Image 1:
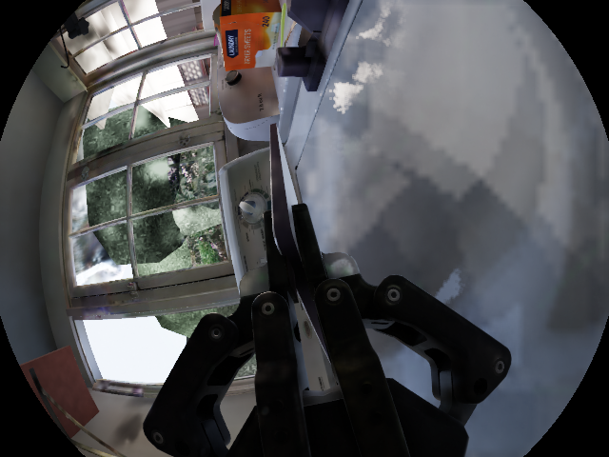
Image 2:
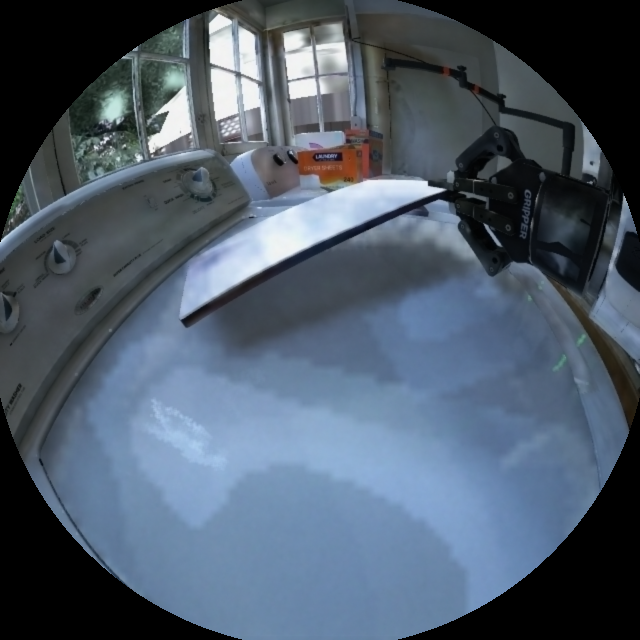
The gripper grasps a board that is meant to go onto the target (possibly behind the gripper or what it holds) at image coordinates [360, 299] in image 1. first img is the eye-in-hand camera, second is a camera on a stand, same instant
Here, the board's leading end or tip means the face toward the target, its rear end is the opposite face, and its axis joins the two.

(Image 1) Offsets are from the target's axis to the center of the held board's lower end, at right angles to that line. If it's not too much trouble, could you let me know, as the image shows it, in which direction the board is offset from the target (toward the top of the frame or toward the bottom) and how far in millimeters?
Toward the top of the frame, 35 mm

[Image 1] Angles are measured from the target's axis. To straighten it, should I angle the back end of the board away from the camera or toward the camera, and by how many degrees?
Toward the camera, 12.9 degrees

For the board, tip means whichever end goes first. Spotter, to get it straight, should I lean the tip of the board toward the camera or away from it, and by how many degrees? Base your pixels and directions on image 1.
Away from the camera, 12.9°

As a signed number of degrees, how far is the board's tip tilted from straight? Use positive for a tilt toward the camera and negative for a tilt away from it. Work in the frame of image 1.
+12.9°

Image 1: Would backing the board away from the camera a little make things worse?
Yes
